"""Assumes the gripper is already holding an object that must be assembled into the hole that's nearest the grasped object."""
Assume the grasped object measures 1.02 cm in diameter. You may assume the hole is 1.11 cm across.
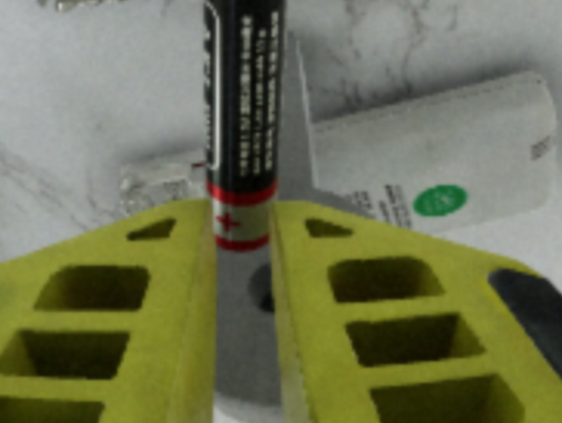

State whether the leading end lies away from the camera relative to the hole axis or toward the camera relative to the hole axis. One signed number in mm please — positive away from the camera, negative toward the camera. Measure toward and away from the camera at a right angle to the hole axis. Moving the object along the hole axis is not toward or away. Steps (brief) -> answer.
Leading end at (240, 236), hole at (277, 286)
Gap along the axis ≈ 28.2 mm
Pushed straight in, it lands at (272, 314)
Its miss has a component of 25.0 px toward the camera
Scale that way ≈ 4.74 px/mm
Offset = 25.0 / 4.74 = 5.3 mm
So: -5.3

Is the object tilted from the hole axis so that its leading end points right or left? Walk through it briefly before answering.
Leading end at (240, 236)
30 mm back along its center line: (244, 59)
If it were straight, that would be at (188, 103)
The difference has a component of 69.1 px right
At about 8.23 px/mm, that's 69.1 / 8.23 = 8.4 mm
Its rear end leans asin(8.4 / 30) = 16° that way, so its leading end points left
So: left

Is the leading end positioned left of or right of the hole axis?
left

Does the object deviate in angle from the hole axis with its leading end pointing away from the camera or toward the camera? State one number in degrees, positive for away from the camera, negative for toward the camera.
-11

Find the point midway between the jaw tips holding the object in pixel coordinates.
(242, 213)

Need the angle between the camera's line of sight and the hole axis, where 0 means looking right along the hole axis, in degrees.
29°

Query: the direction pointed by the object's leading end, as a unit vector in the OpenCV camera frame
[-0.01, 0.87, 0.50]

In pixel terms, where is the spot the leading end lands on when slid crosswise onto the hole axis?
(246, 203)
